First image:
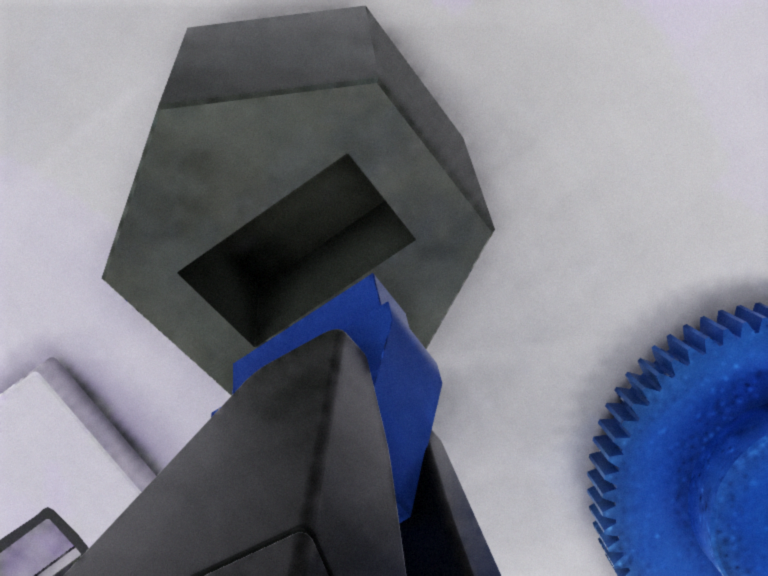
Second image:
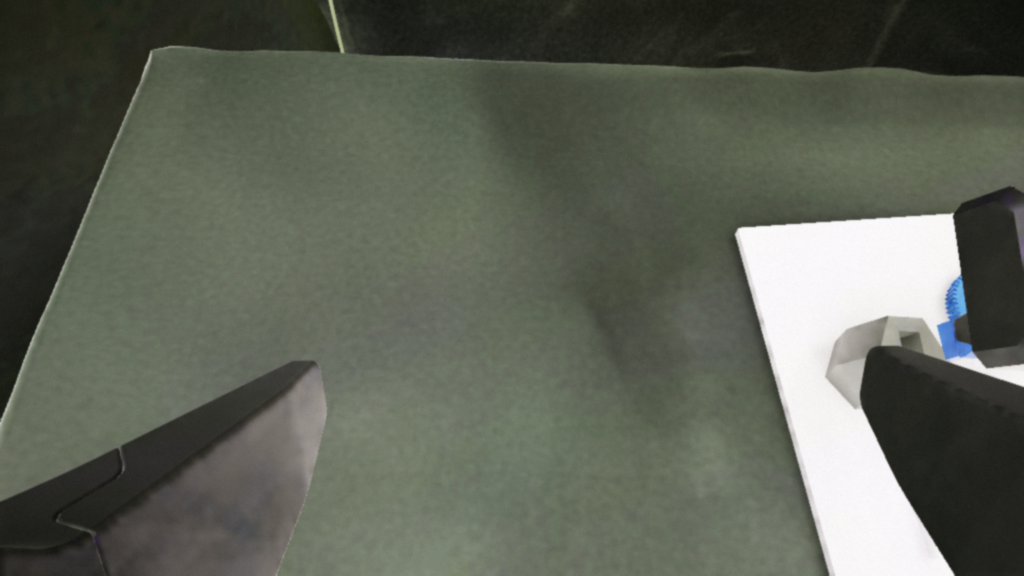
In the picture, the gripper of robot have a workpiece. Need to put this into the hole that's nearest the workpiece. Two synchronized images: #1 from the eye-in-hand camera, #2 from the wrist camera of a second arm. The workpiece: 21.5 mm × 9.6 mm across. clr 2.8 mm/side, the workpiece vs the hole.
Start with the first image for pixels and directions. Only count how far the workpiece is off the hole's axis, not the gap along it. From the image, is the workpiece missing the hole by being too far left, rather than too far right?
No

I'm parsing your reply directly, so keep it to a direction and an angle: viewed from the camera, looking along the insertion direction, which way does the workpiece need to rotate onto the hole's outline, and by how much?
counterclockwise 2°

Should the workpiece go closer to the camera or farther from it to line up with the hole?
Farther

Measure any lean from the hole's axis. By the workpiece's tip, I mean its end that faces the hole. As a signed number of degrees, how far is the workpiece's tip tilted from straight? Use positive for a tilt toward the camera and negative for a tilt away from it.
-2°

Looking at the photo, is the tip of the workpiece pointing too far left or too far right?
It's pointing too far left.

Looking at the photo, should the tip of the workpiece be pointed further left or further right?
It should be pointed further right.

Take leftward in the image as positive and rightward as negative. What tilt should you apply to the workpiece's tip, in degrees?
-3°
